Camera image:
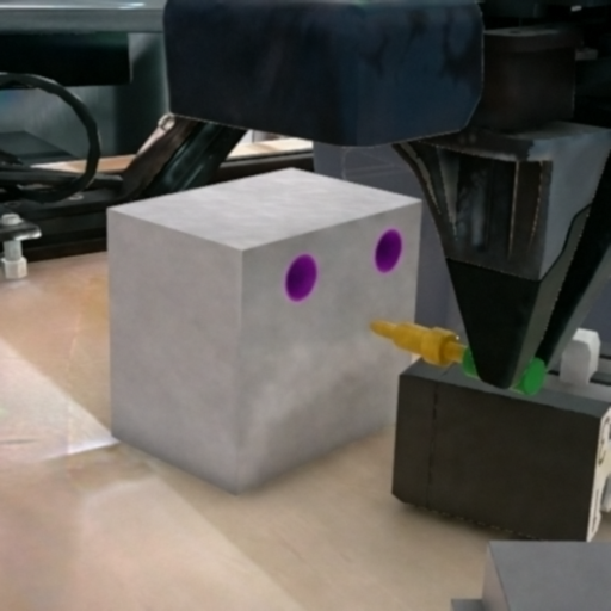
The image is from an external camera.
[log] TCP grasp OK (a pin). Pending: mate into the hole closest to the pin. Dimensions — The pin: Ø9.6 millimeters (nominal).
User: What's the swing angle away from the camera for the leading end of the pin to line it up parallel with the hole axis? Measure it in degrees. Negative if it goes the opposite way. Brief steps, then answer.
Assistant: If it were straight, the pin would be seen about 54° from end-on
It's seen about 49° from end-on
Its rear end leans 54 - 49 = 5° toward the camera, so its leading end points away from the camera
=> -5
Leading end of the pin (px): [372, 325]
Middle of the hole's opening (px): [301, 278]
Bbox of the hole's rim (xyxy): [286, 257, 315, 298]
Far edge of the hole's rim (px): [313, 282]
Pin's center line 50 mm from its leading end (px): [515, 371]
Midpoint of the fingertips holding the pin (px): [521, 377]
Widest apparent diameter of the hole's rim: 42 px
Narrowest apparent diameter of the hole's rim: 27 px
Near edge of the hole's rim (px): [288, 273]
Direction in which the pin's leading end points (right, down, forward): [-0.69, -0.22, 0.69]
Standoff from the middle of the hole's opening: 28.6 mm
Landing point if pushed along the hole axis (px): [296, 300]
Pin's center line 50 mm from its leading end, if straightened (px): [523, 375]
